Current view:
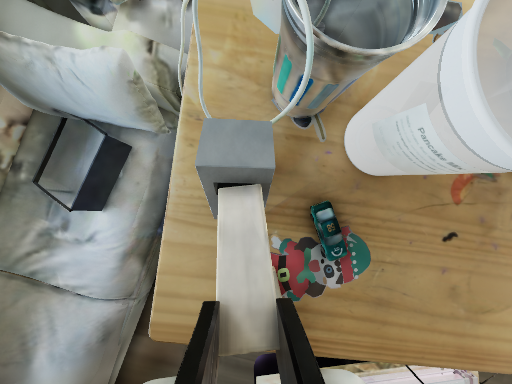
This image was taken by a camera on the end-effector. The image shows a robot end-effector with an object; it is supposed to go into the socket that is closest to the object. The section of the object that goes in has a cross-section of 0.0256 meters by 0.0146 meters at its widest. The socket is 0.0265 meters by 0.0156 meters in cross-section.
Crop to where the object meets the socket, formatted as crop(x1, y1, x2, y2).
crop(80, 110, 340, 370)
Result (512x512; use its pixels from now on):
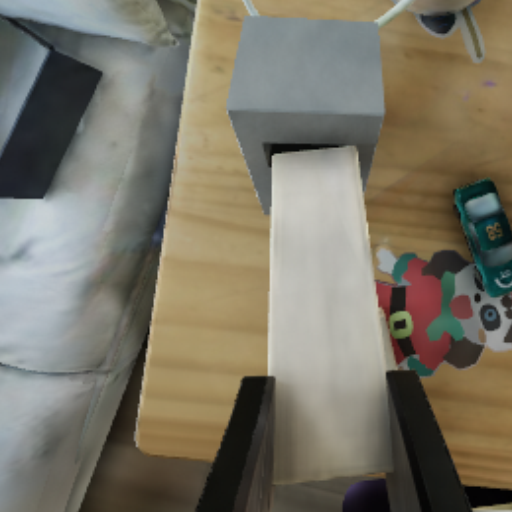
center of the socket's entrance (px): [305, 156]
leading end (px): [317, 161]
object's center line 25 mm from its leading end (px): [321, 235]
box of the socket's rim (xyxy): [261, 142, 347, 169]
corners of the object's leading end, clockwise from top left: [272, 153], [356, 144], [357, 169], [281, 177]
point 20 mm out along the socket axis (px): [302, 213]
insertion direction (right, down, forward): [-0.01, -0.87, 0.50]
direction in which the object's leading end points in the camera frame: [-0.09, -0.83, 0.55]
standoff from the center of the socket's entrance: 3.6 mm
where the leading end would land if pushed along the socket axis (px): [317, 152]

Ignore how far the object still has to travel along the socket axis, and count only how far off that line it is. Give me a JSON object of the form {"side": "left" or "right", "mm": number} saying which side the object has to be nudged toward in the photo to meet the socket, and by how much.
{"side": "left", "mm": 3.7}

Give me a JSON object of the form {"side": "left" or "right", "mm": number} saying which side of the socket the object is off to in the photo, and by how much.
{"side": "right", "mm": 3.7}

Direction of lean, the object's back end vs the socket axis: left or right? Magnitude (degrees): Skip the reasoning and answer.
5° right

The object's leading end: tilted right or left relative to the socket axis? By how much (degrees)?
5° left

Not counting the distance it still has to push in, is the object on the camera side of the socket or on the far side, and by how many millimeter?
On the camera side, 3.1 mm.

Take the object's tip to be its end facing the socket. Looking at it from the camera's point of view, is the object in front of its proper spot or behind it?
front

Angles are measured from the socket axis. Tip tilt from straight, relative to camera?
4° away from the camera.

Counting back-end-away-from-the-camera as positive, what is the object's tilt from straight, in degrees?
-4 degrees
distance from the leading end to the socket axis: 4.8 mm
